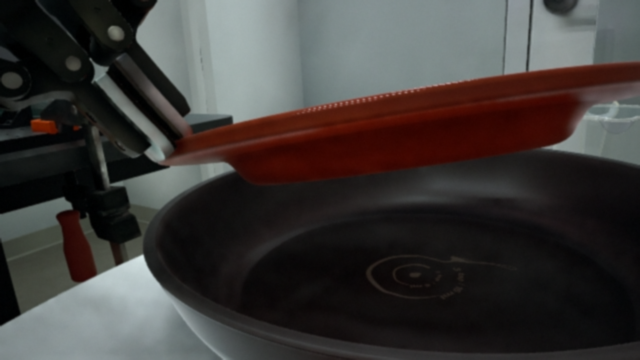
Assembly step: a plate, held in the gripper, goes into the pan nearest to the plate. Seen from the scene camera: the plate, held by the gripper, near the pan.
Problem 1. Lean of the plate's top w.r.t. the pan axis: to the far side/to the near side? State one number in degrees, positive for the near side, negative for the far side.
-11
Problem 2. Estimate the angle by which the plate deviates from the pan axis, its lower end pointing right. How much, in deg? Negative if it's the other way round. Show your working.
Lower end at (399, 164)
20 mm back along its center line: (394, 129)
If it were straight, that would be at (399, 129)
The difference has a component of 4.7 px left
At about 1.8 px/mm, that's 4.7 / 1.8 = 2.6 mm
Its top leans asin(2.6 / 20) = 7° that way, so its lower end points right
Answer: 7
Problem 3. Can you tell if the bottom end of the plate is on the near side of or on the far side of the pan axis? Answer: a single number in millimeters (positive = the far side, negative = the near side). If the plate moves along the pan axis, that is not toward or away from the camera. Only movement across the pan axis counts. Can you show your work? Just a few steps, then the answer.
Lower end at (399, 164), pan at (421, 193)
Gap along the axis ≈ 20.3 mm
Pushed straight in, it lands at (400, 198)
Its miss has a component of 4.4 px to the near side
Scale that way ≈ 0.51 px/mm
Offset = 4.4 / 0.51 = 8.6 mm
Answer: -8.6
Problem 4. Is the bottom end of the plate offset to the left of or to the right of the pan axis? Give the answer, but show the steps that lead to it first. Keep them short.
Lower end at (399, 164), pan at (421, 193)
Gap along the axis ≈ 20.3 mm
Pushed straight in, it lands at (400, 198)
Its miss has a component of 21.1 px left
Scale that way ≈ 1.73 px/mm
Offset = 21.1 / 1.73 = 12.2 mm
Answer: Left
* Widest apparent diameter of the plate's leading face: 316 px
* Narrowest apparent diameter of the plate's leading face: 12 px
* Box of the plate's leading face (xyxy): [253, 141, 566, 187]
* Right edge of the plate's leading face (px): (558, 141)
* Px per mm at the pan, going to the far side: 0.5
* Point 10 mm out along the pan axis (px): (421, 177)
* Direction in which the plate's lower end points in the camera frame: [0.15, 0.99, 0.04]
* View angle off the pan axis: 73°
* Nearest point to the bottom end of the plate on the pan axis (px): (421, 160)
